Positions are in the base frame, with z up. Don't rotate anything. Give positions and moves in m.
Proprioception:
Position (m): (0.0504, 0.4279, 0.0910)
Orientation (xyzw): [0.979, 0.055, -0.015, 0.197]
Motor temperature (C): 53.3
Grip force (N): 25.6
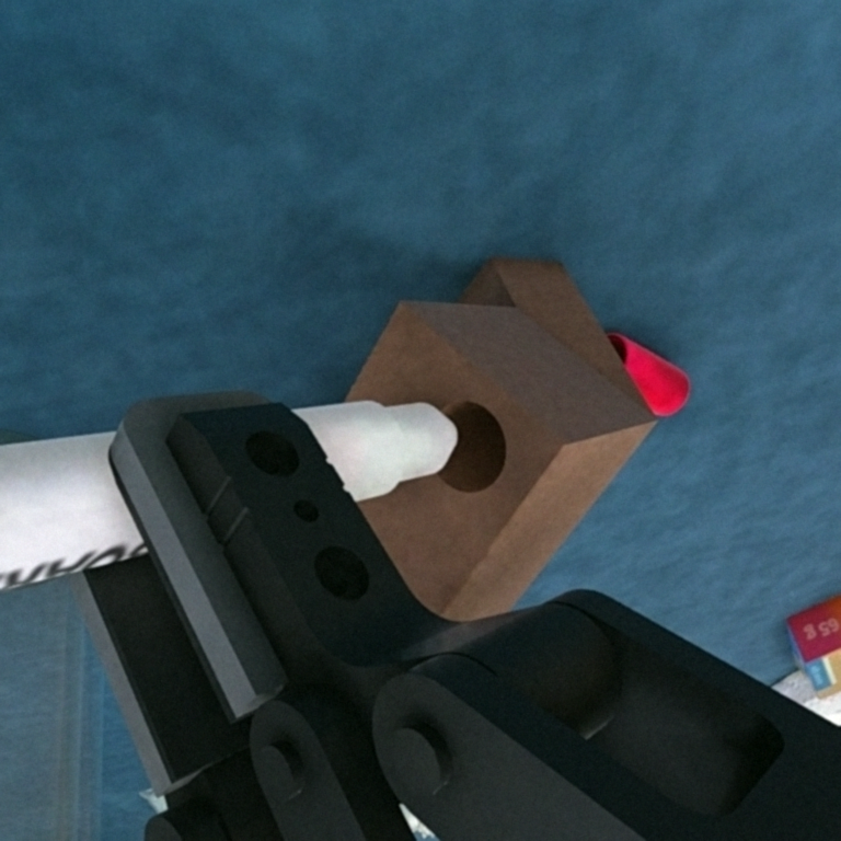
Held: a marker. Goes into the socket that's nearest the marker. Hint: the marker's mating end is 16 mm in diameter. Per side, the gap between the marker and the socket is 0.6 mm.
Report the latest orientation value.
[0.979, 0.055, -0.015, 0.197]
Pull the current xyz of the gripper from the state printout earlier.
(0.0504, 0.4279, 0.0910)
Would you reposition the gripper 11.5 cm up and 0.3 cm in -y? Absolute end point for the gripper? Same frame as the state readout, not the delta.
(0.0504, 0.4249, 0.2060)
